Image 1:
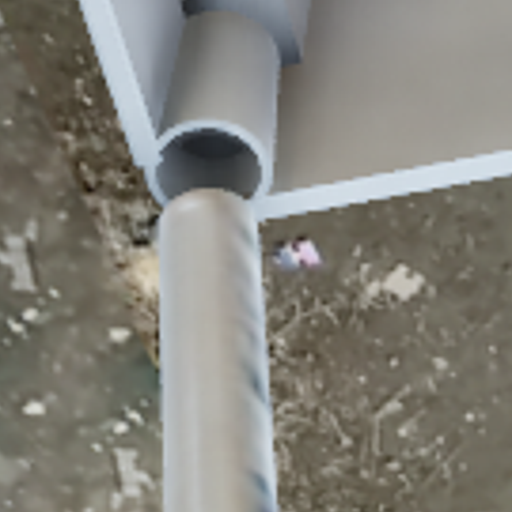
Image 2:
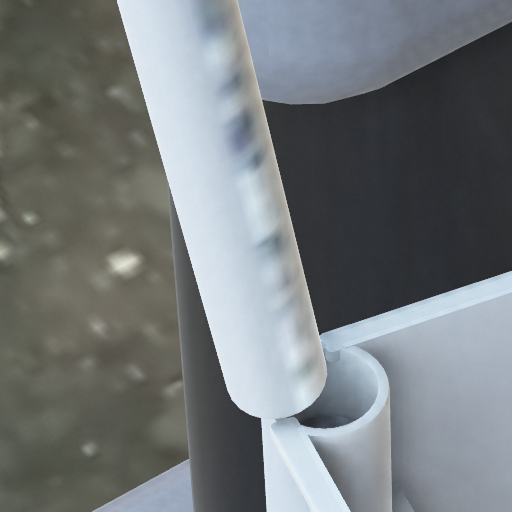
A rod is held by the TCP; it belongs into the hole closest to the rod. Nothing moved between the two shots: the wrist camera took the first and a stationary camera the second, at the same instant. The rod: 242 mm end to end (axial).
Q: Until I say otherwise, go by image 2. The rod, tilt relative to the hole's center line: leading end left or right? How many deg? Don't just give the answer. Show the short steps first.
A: Leading end at (277, 378)
50 mm back along its center line: (217, 152)
If it were straight, that would be at (263, 120)
The difference has a component of 46.7 px left
At about 7.72 px/mm, that's 46.7 / 7.72 = 6.0 mm
Its tail end leans asin(6.0 / 50) = 7° that way, so its leading end points right
Answer: right, 7°

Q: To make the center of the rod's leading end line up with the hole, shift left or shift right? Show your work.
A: Leading end at (277, 378), hole at (324, 387)
Gap along the axis ≈ 3.3 mm
Pushed straight in, it lands at (278, 394)
Its miss has a component of 46.9 px left
Scale that way ≈ 7.08 px/mm
Offset = 46.9 / 7.08 = 6.6 mm
Answer: right

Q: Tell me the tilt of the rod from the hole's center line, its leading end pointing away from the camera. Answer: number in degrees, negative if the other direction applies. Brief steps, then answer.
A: If it were straight, the rod would be seen about 42° from end-on
It's seen about 37° from end-on
Its tail end leans 42 - 37 = 5° closer to the camera, so its leading end points farther from the camera
Answer: +5

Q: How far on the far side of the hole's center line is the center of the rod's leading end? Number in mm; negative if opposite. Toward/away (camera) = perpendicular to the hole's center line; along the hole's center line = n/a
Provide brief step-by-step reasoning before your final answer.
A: Image 2: leading end at (277, 378), hole at (324, 387)
Image 1: leading end at (207, 223), hole at (208, 172)
Let g be the gap along the axis, d the offset away from image 2's camera, and s the offset to the right in image 2
s ≈ -6.6 mm
In image 2 it looks 1.6 mm out along the axis: 0.67 g + 0.74 d + 0.01 s = 1.6
In image 1 it looks 0.6 mm across the axis (right is positive): -1.0 d + 0.02 s = 0.6
Solving: g = 3.3 mm, d = -0.7 mm
Answer: -0.7
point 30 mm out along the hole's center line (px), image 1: (195, 301)
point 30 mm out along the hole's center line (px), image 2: (318, 239)
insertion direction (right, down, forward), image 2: [0.01, 0.71, 0.70]
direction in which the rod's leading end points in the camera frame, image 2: [0.12, 0.63, 0.77]
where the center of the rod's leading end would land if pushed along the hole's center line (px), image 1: (209, 210)

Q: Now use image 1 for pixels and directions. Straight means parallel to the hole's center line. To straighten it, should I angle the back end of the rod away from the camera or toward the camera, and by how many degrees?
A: Toward the camera, 7 degrees

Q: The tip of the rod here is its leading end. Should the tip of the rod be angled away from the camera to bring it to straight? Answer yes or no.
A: yes
